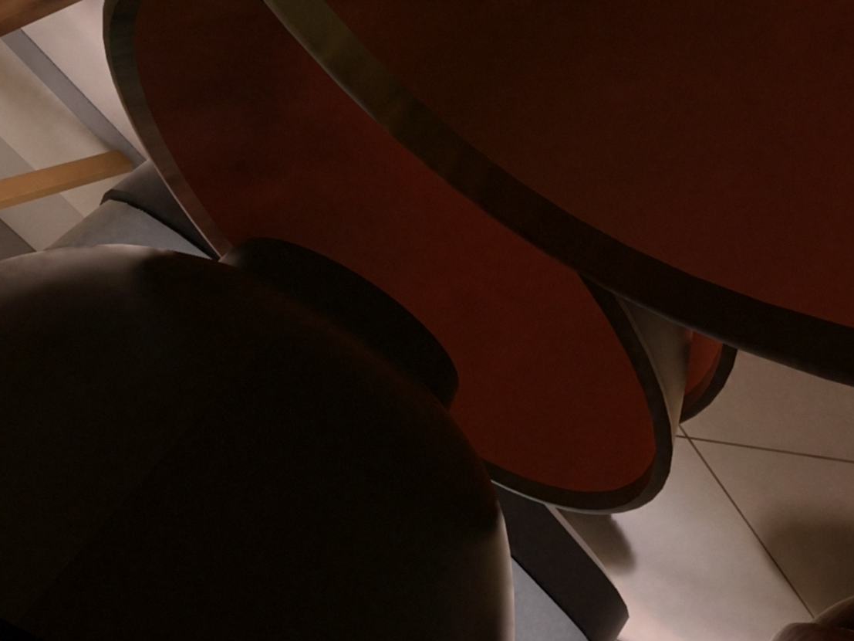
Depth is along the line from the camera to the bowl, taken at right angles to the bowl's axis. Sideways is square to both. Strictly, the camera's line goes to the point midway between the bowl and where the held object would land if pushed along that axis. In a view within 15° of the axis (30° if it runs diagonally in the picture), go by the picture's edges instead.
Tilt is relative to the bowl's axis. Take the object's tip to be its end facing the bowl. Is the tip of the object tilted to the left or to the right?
The tip is tilted to the left.
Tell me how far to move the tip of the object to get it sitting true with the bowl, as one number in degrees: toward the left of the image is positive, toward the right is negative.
-9.4°
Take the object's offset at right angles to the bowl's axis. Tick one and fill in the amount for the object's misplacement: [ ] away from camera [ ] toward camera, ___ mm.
Away from camera, 6.3 mm
